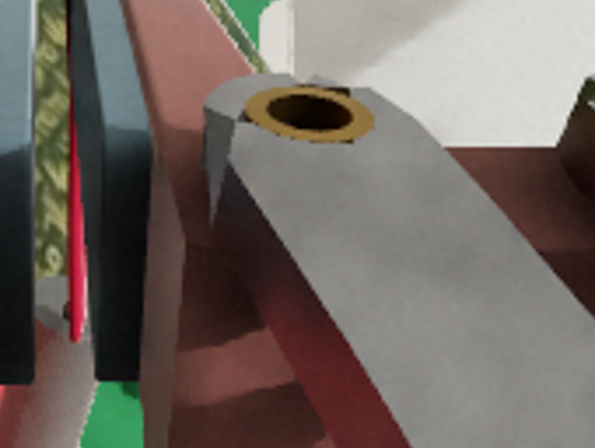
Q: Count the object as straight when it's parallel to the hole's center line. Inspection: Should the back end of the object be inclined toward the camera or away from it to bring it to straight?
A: The back end should be inclined 4° toward the camera.
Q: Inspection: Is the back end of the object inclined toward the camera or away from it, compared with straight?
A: The back end is inclined 4° away from the camera.
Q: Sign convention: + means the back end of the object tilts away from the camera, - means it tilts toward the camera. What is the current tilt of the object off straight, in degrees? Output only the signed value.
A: +4
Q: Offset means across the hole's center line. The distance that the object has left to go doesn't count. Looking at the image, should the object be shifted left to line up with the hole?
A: Yes
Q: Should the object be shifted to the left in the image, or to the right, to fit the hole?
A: It should be shifted to the left.
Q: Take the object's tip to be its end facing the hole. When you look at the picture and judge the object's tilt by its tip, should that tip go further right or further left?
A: The tip should go further left.
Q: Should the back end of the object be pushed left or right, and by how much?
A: Right, 13°
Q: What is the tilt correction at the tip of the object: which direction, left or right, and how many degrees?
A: Left, 13°
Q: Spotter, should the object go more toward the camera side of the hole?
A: No
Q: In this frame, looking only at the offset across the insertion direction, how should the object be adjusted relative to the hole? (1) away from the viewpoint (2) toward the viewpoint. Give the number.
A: 1
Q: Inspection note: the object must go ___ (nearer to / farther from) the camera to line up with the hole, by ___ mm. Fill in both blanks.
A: Farther from, 8 mm
